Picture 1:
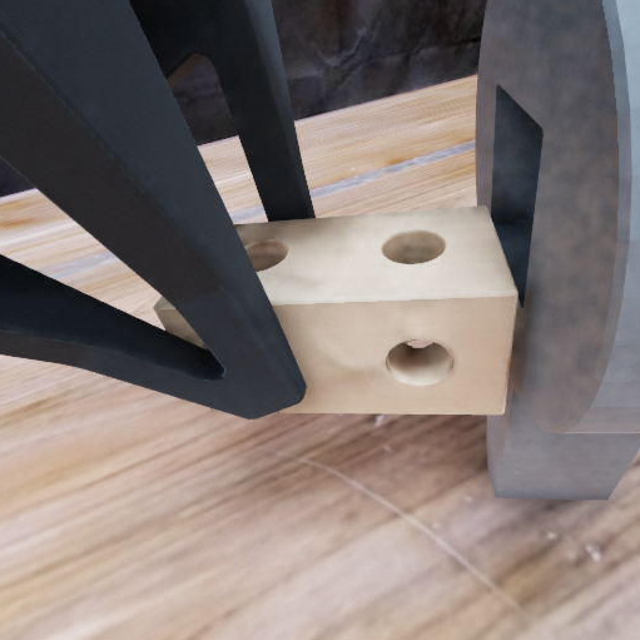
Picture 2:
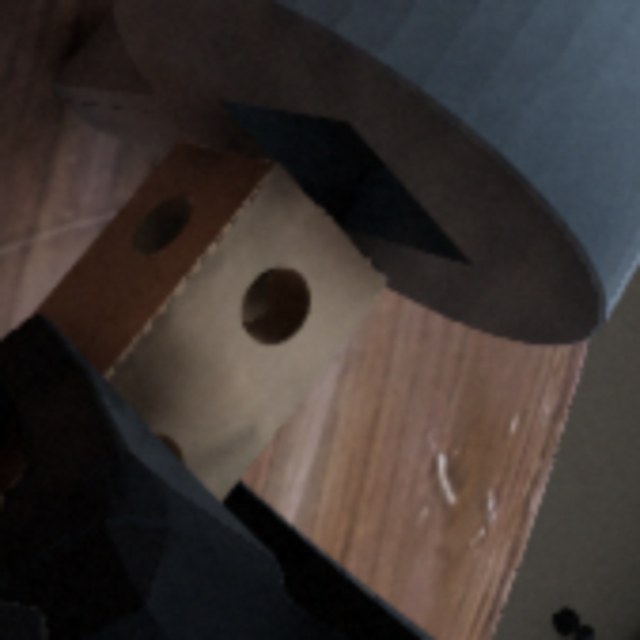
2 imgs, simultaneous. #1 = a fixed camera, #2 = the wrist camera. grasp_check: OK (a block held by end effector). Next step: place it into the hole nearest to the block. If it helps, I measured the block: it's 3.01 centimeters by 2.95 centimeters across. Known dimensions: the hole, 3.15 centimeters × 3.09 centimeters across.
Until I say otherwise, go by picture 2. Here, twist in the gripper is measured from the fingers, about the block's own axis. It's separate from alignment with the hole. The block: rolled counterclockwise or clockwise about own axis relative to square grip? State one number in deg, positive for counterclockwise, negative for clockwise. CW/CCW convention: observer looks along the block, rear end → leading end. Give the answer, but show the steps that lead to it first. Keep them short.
Across its leading end, its midline runs from [225, 148] to [333, 262]
Square in the fingers, that would run from [224, 148] to [334, 262]
So it's rolled about 1° clockwise
Answer: -1
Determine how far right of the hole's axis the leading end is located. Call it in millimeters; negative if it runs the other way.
-4.7
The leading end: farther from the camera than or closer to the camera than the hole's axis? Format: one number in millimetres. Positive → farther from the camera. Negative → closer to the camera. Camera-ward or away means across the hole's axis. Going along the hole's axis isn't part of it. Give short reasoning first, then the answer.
Picture 2: leading end at [281, 208], hole at [341, 181]
Picture 1: leading end at [495, 305], hole at [509, 191]
Let g be the gap along the axis, d the offset away from picture 2's camera, and s the offset to the right in picture 2
s ≈ -4.7 mm
In picture 2 it looks 9.0 mm out along the axis: 0.96 g + 0.28 d = 9.0
In picture 1 it looks 22.0 mm across the axis (down is positive): 0.99 d - 0.14 s = 22.0
Solving: g = 3.1 mm, d = 21.6 mm
Answer: +21.6
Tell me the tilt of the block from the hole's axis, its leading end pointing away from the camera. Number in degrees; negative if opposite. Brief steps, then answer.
If it were straight, the block would be seen about 77° from end-on
It's seen about 76° from end-on
Its rear end leans 77 - 76 = 1° closer to the camera, so its leading end points farther from the camera
Answer: +1
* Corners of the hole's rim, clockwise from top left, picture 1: [496, 82], [543, 129], [522, 310], [490, 224]
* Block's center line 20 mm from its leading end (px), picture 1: [394, 309]
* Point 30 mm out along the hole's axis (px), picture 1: [349, 206]
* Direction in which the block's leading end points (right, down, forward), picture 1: [0.98, -0.05, -0.17]
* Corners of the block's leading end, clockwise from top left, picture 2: [178, 137], [280, 160], [391, 281], [283, 245]
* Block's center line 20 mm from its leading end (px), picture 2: [204, 306]
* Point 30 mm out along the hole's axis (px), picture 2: [210, 353]
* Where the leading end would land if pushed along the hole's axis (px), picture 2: [293, 193]
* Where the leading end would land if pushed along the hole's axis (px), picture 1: [511, 304]
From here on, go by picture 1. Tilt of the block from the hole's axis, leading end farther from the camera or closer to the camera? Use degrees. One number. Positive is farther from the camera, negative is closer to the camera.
0
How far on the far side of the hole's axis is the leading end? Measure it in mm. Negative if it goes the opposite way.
+4.6
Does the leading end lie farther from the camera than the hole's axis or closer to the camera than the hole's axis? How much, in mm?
4.6 mm farther
